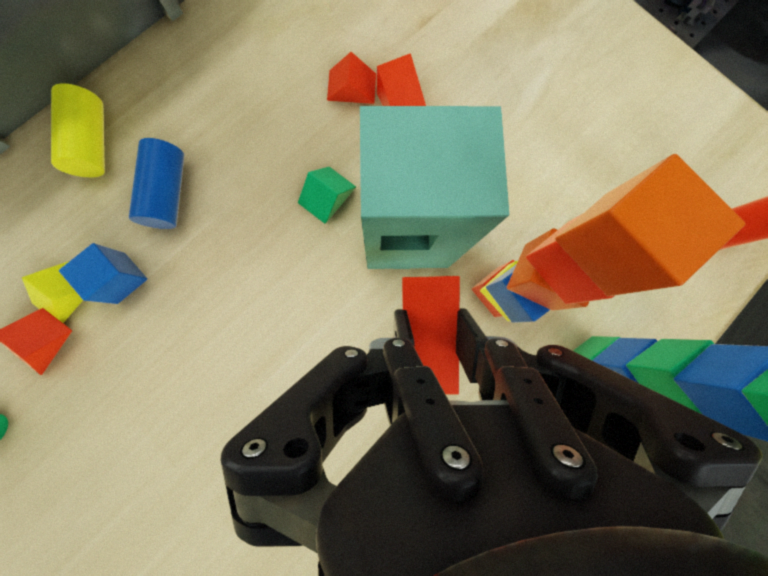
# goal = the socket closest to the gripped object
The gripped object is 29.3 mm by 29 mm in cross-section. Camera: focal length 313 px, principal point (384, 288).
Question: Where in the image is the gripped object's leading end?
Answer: (428, 285)
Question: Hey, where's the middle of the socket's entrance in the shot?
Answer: (407, 243)
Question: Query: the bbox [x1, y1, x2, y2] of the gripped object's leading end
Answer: [402, 275, 459, 293]
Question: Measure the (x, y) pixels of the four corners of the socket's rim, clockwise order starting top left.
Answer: (381, 235), (439, 235), (429, 249), (380, 250)
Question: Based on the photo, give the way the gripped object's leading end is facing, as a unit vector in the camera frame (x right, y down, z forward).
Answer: [0.00, -0.95, 0.32]
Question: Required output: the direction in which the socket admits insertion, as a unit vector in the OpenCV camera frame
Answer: [-0.02, -0.99, 0.13]
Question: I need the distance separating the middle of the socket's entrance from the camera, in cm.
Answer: 18.1 cm
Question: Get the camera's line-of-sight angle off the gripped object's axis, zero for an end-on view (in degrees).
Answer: 71.3 deg
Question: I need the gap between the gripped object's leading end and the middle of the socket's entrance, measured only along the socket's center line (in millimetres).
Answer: 24.8 mm
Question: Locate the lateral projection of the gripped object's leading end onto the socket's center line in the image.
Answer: (408, 286)
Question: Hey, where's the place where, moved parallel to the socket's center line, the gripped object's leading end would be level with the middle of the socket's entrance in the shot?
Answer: (426, 242)
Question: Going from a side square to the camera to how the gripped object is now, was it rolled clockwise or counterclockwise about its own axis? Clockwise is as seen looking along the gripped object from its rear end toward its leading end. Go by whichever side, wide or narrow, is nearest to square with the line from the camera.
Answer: clockwise
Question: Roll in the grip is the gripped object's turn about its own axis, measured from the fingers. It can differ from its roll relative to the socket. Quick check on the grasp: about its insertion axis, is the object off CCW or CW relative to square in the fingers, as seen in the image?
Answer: CCW
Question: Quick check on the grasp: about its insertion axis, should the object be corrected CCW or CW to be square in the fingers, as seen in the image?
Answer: CW
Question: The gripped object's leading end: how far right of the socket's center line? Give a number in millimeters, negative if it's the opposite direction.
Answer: 11.1
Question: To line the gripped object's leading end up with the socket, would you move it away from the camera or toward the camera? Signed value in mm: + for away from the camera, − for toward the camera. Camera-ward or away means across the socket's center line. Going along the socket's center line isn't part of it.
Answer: 0.9
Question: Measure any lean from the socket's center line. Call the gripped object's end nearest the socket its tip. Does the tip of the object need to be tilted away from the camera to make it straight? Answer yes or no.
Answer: no
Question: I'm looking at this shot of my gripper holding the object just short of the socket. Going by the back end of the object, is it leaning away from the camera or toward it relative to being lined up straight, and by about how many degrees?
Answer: Toward the camera, 10.8°
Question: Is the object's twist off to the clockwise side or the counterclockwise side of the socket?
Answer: counterclockwise
